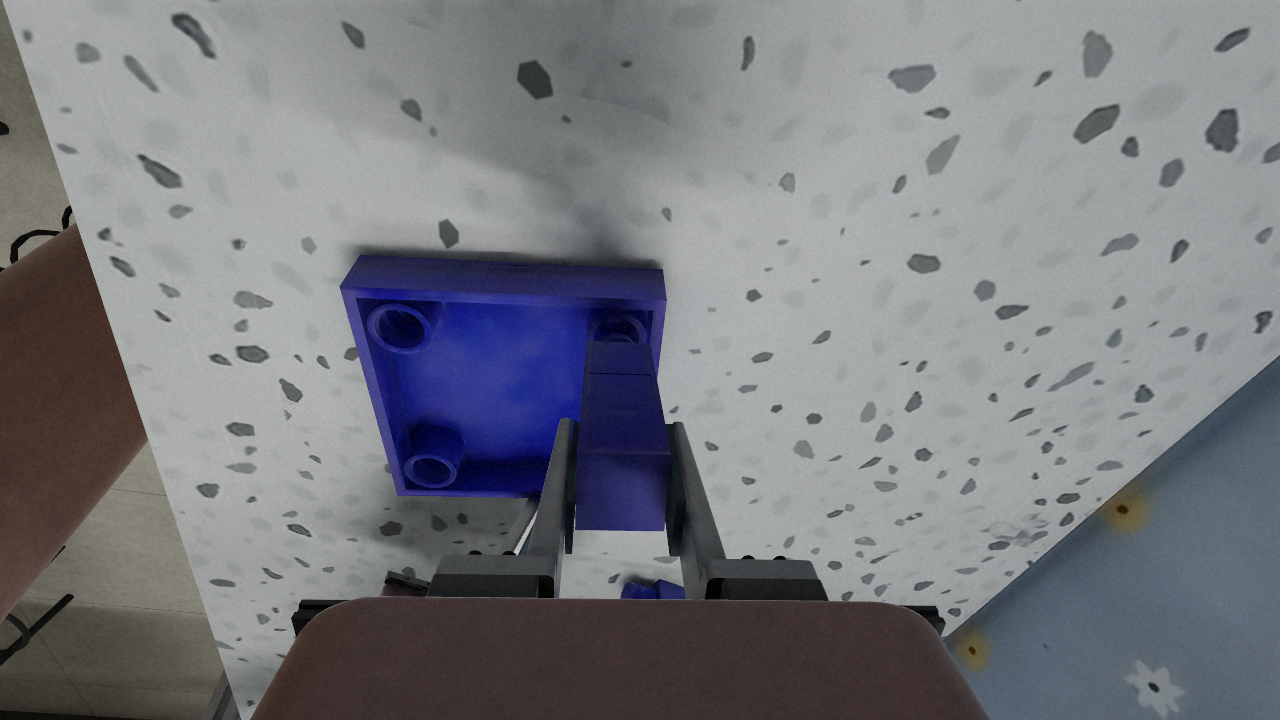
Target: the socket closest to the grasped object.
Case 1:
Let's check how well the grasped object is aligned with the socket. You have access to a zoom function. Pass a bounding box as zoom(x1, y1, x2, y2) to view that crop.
zoom(510, 280, 750, 520)
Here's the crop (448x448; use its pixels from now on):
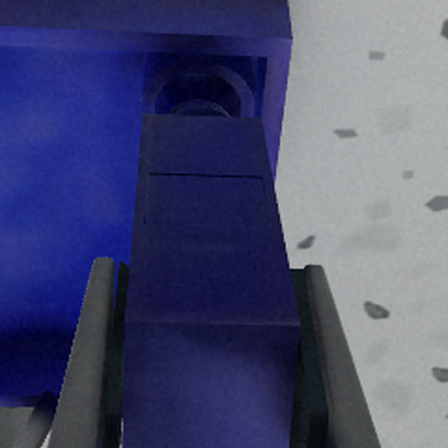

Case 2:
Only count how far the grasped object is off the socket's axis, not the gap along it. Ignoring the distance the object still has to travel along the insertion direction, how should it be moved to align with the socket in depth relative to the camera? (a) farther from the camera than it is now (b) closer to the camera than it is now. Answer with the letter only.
a

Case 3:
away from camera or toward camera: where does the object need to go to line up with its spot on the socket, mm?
away from camera, 2.2 mm
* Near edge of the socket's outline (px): (197, 72)
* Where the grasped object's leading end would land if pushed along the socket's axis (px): (197, 102)

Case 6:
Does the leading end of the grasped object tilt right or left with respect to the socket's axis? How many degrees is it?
Left, 0.7 degrees
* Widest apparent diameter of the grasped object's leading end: 74 px
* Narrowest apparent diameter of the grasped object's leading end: 69 px

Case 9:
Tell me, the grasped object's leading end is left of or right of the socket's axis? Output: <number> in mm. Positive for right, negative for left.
-0.1
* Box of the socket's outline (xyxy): [154, 72, 241, 142]
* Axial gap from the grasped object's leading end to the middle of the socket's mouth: 14.4 mm
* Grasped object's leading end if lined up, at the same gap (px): (198, 139)
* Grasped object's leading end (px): (198, 133)
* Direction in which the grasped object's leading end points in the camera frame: [-0.05, -0.38, 0.92]

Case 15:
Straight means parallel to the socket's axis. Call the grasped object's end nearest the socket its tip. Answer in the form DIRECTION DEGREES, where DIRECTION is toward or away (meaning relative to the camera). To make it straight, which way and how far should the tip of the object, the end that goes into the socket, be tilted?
toward 16.8

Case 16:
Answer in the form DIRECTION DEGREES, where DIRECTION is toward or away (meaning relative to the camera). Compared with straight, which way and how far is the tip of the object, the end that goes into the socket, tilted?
away 16.8
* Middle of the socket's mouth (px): (198, 108)
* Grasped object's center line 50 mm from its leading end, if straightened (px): (199, 261)
